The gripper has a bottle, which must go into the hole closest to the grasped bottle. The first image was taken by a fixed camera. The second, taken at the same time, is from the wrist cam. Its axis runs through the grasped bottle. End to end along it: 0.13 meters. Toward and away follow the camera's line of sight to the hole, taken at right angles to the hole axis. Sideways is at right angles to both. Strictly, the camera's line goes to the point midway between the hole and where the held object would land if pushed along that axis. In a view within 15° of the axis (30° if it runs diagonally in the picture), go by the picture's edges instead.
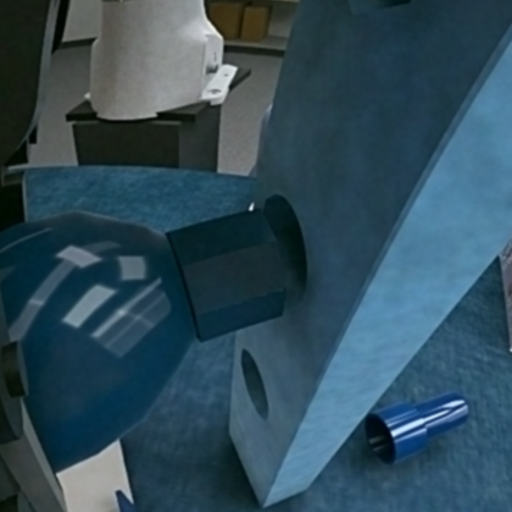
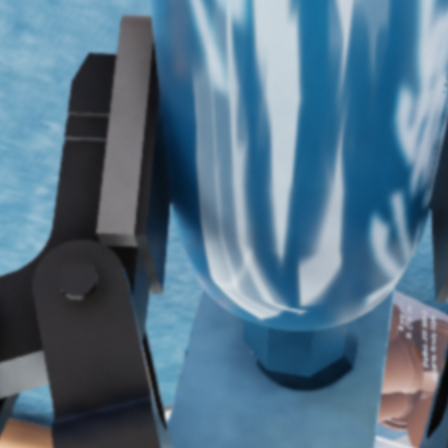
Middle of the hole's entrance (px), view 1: [281, 251]
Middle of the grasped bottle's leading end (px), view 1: [266, 261]
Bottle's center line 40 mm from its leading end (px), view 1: [56, 338]
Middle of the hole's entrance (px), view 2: [305, 340]
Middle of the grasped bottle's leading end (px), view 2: [296, 332]
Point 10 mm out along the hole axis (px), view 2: [307, 316]
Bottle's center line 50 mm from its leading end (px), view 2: [306, 154]
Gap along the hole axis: 3.8 mm
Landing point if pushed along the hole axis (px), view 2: [295, 341]
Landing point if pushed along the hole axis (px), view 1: [285, 257]

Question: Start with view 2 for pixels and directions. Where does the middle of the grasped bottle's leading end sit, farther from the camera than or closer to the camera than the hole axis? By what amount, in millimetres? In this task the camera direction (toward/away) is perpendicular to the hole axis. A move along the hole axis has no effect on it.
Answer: Closer, 0.3 mm

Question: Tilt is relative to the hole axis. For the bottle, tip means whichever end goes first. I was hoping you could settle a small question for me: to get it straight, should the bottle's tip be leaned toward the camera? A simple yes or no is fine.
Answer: No

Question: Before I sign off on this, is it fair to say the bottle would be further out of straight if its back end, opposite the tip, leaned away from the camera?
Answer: Yes

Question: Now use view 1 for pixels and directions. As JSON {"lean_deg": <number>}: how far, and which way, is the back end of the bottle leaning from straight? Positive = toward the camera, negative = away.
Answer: {"lean_deg": -3}

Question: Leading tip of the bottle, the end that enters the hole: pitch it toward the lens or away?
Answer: Away
